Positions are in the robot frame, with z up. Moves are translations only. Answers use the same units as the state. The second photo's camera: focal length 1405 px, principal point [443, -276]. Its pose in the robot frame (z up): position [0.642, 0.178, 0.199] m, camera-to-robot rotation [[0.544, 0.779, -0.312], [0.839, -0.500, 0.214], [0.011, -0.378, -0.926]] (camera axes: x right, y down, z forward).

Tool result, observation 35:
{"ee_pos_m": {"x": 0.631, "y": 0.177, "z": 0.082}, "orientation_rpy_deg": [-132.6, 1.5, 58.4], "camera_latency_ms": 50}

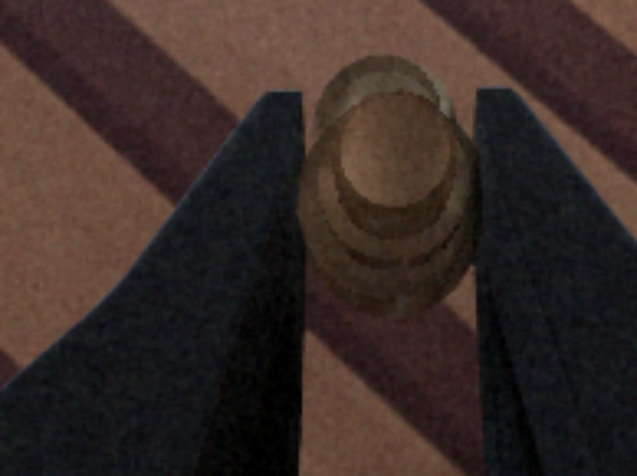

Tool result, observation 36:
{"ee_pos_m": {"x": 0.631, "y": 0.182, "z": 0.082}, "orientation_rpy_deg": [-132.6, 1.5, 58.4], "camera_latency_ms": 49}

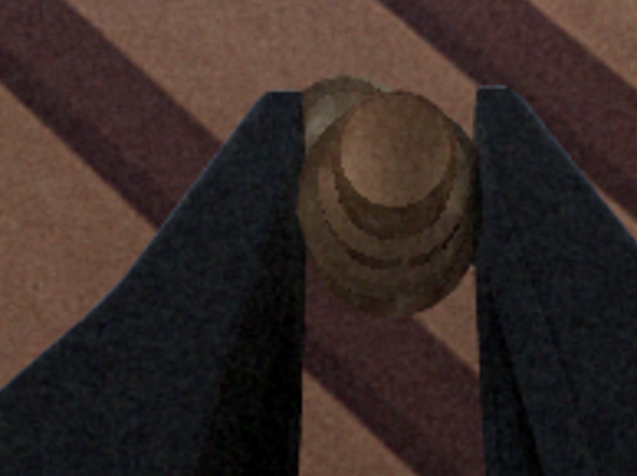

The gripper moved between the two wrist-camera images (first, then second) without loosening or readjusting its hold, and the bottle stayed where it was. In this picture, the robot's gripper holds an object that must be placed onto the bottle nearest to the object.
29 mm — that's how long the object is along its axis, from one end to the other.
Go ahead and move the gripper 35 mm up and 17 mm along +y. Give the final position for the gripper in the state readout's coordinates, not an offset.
{"x": 0.631, "y": 0.199, "z": 0.117}

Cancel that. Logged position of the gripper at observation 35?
{"x": 0.631, "y": 0.177, "z": 0.082}

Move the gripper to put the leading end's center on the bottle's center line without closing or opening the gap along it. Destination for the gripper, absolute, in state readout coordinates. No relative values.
{"x": 0.622, "y": 0.182, "z": 0.082}
